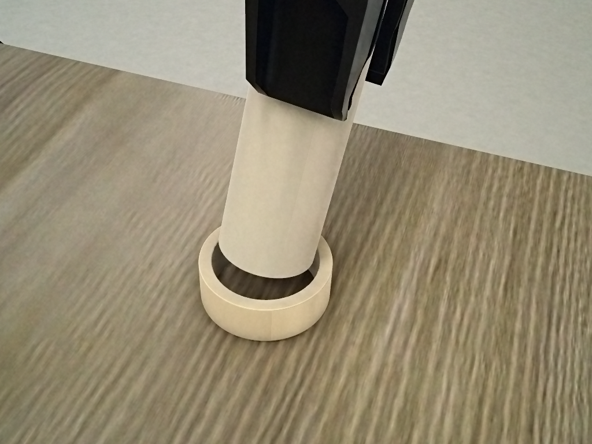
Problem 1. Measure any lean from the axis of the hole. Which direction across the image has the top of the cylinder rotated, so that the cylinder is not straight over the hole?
Right

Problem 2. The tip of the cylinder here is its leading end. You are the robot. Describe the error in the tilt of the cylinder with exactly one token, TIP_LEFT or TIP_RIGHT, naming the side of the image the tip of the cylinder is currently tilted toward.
TIP_LEFT

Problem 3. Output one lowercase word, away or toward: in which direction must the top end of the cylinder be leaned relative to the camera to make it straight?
toward

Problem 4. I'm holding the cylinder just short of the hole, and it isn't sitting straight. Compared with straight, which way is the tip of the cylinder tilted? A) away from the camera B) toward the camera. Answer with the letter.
B
